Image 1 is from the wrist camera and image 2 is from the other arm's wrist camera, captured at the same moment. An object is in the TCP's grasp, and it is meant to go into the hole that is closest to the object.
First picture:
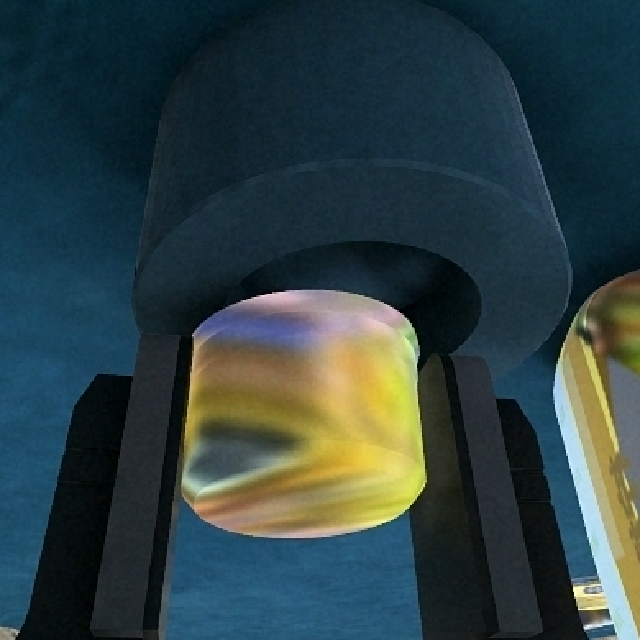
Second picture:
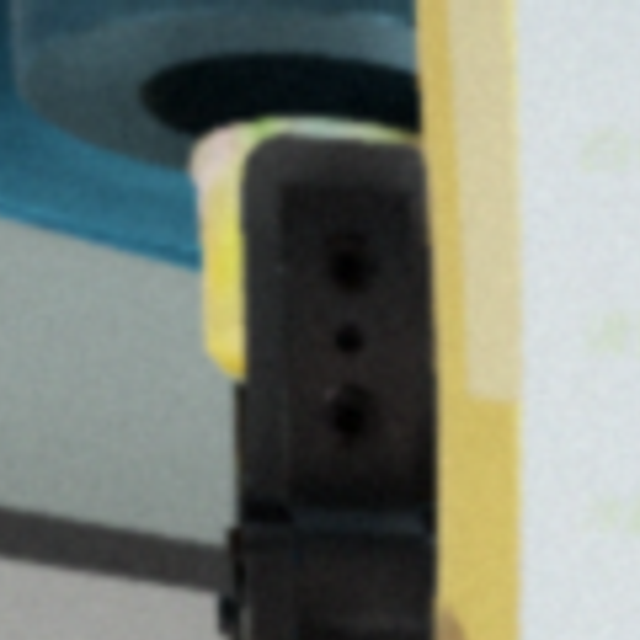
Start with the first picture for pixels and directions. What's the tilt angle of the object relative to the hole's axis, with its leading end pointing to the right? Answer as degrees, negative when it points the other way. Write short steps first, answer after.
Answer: Leading end at (302, 353)
20 mm back along its center line: (305, 479)
If it were straight, that would be at (305, 478)
The difference has a component of 0.0 px to the right
At about 7.32 px/mm, that's 0.0 / 7.32 = 0.0 mm
Its rear end leans asin(0.0 / 20) = 0° that way
So: 0
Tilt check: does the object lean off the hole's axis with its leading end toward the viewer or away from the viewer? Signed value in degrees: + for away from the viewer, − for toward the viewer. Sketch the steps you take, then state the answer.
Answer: Leading end at (302, 353)
20 mm back along its center line: (305, 479)
If it were straight, that would be at (305, 478)
The difference has a component of 0.8 px away from the viewer
At about 2.8 px/mm, that's 0.8 / 2.8 = 0.3 mm
Its rear end leans asin(0.3 / 20) = 1° that way, so its leading end points toward the viewer
So: -1
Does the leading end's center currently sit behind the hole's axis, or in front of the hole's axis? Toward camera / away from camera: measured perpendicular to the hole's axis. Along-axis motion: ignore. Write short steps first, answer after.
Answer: The first picture: leading end at (302, 353), hole at (350, 324)
The second picture: leading end at (339, 163), hole at (311, 109)
Let g be the gap along the axis, d the offset away from the first picture's camera, and s the offset to the right in the first picture
s ≈ -7.6 mm
In the first picture it looks 4.0 mm out along the axis: 0.83 g + 0.56 d + 0.02 s = 4.0
In the second picture it looks 3.1 mm across the axis (right is positive): 0.99 d - 0.15 s = 3.1
Solving: g = 3.7 mm, d = 2.0 mm
So: Behind
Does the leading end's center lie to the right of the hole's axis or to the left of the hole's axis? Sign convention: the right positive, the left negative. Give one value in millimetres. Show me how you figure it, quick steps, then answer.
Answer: Leading end at (302, 353), hole at (350, 324)
Gap along the axis ≈ 3.8 mm
Pushed straight in, it lands at (302, 333)
Its miss has a component of 48.7 px to the left
Scale that way ≈ 6.43 px/mm
Offset = 48.7 / 6.43 = 7.6 mm
So: -7.6
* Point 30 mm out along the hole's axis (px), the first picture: (364, 516)
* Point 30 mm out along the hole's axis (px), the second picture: (317, 380)
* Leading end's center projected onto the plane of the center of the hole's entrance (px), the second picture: (338, 129)
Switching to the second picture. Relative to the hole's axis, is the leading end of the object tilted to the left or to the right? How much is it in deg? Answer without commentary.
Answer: 1° left
